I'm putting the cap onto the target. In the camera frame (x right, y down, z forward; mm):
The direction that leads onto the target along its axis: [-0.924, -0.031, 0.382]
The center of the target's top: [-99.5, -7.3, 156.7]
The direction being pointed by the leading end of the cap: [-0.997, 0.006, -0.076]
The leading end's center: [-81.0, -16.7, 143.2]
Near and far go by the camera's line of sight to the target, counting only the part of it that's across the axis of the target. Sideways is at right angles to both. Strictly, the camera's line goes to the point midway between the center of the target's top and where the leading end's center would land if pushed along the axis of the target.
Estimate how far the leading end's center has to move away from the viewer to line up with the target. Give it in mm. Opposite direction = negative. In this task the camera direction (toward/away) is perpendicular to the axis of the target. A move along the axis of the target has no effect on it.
+4.7
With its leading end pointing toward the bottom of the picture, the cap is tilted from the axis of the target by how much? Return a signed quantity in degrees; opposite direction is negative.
0
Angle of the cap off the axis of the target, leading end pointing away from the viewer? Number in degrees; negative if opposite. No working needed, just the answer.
-27
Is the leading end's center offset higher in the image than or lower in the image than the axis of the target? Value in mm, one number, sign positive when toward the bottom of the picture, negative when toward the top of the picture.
-10.5
